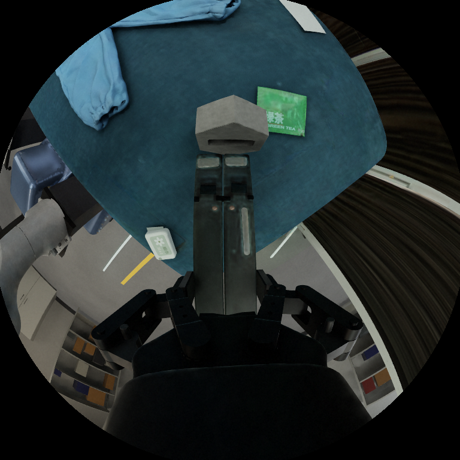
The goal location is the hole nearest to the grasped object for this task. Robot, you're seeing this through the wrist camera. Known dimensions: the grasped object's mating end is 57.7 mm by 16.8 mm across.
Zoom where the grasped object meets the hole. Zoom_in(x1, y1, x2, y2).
zoom_in(130, 90, 400, 360)
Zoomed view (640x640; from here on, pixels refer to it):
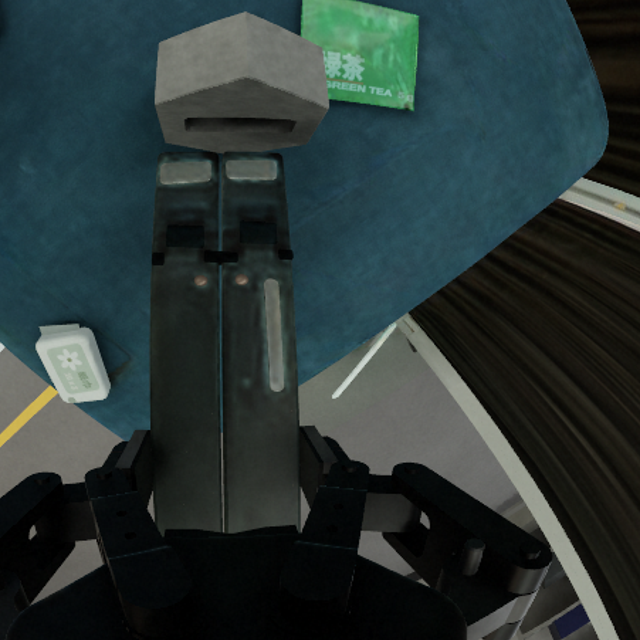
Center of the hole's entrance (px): x=239, y=124
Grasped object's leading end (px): x=220, y=158
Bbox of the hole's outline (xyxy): [183, 117, 297, 133]
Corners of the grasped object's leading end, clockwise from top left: x=158, y=150, x=281, y=151, x=277, y=168, x=162, y=168
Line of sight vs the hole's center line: 64°
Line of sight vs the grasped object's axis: 55°
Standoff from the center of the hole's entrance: 26.9 mm
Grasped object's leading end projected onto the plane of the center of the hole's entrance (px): x=220, y=109
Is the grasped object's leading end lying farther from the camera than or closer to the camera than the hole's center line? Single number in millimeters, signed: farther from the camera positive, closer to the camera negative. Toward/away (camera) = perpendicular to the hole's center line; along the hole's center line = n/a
-17.7
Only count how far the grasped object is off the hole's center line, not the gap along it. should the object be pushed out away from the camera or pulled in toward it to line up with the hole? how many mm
pushed out away from the camera, 17.7 mm
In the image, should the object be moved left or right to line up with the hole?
Right
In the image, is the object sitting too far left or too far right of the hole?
Left
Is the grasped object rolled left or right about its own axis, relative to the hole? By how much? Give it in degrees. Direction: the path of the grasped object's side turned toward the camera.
1° left
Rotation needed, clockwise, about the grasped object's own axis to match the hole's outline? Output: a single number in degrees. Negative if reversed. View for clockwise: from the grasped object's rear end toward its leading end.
+1
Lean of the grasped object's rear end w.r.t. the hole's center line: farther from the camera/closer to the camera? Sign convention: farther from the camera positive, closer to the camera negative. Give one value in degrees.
-14
